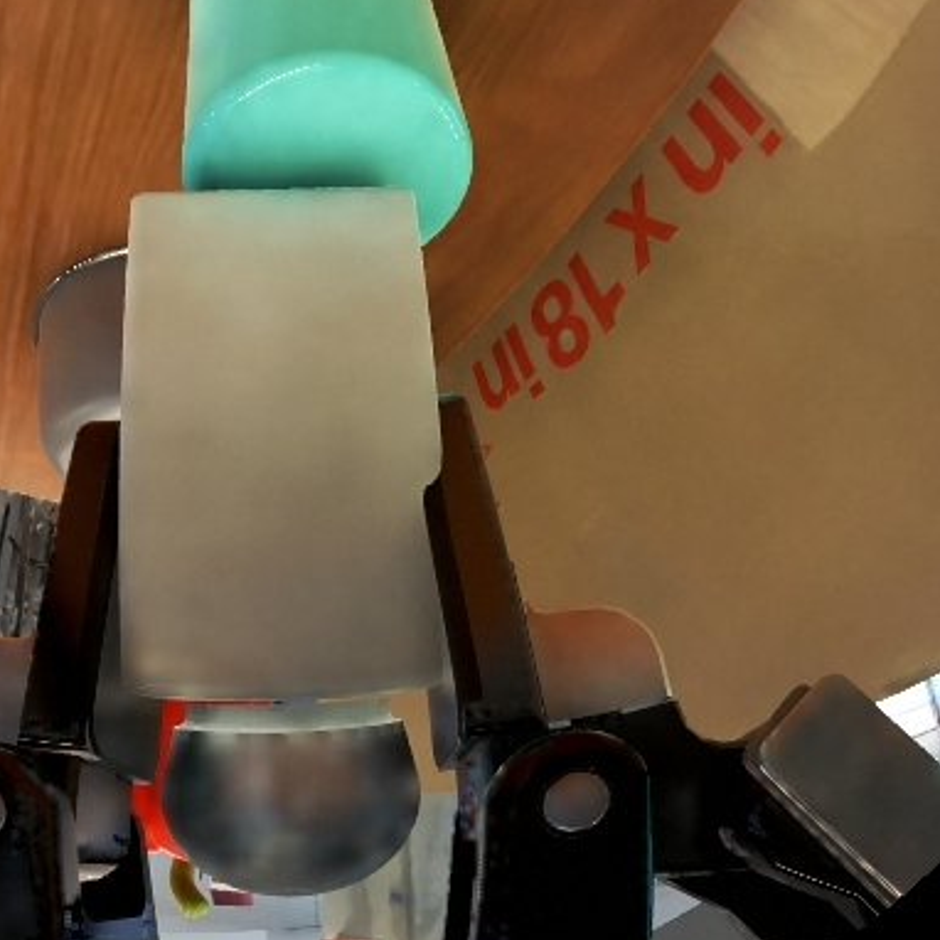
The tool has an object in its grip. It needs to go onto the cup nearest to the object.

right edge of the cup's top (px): (473, 179)
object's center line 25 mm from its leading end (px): (278, 436)
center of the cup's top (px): (330, 187)
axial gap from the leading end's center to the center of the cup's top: 2.4 mm
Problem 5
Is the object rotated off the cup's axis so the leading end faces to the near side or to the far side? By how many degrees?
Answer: near side, 4°
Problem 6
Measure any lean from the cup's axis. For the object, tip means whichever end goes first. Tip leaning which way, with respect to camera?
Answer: Toward the camera.
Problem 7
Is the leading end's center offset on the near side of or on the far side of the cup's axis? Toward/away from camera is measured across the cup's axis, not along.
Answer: far side
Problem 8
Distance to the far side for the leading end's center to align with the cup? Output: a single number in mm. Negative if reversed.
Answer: -13.4
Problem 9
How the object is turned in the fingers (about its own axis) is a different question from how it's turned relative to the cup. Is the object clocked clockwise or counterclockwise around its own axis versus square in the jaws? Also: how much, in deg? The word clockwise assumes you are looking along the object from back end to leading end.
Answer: clockwise, 6°
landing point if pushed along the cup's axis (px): (273, 260)
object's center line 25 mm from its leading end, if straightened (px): (275, 430)
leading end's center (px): (273, 272)
